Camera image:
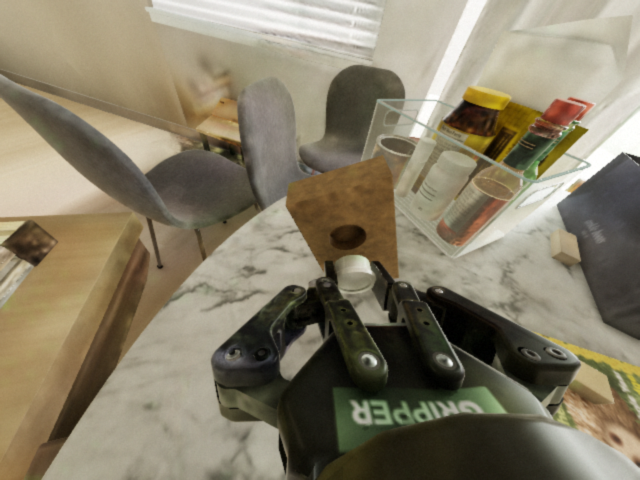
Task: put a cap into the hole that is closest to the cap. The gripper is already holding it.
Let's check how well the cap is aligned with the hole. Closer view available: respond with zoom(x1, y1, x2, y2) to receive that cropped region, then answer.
zoom(290, 200, 390, 300)
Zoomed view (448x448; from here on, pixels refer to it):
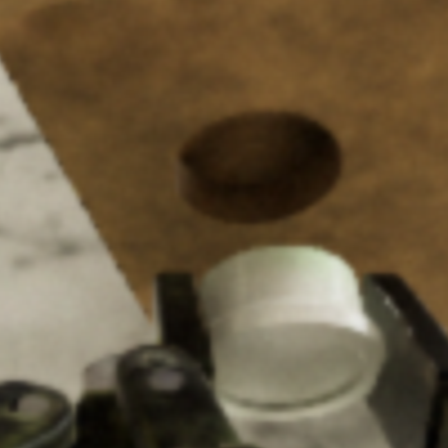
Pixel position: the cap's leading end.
(275, 292)
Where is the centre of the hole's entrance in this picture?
(257, 171)
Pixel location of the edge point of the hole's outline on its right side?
(342, 158)
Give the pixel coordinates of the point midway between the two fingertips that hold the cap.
(273, 318)
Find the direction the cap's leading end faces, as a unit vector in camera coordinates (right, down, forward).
[-0.02, -0.76, 0.65]
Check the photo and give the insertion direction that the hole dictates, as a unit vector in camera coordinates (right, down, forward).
[-0.02, -0.75, 0.67]
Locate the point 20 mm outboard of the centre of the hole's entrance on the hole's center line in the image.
(270, 259)
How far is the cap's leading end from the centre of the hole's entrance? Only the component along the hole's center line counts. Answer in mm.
17.1 mm
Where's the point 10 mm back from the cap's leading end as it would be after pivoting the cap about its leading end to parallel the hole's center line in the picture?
(282, 339)
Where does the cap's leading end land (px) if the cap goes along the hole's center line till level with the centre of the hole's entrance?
(265, 219)
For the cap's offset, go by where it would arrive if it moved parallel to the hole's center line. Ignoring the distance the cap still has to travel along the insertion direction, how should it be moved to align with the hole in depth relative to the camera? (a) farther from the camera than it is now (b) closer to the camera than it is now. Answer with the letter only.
b
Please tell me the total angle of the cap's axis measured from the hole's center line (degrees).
1.1
